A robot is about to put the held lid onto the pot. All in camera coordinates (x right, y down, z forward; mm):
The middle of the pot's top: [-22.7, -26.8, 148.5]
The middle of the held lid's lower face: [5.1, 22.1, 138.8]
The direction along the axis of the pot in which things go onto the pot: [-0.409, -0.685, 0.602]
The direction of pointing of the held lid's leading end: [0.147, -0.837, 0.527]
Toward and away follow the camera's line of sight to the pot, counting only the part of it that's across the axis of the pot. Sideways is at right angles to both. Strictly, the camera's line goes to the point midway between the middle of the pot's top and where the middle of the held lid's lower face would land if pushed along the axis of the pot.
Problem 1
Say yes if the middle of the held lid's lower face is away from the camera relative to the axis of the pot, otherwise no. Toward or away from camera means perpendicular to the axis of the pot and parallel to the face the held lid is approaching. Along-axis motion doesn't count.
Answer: Yes
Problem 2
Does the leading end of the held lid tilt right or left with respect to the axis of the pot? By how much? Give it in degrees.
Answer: Right, 34°
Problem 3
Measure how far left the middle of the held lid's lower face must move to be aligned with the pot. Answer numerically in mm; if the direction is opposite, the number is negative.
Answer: 0.3
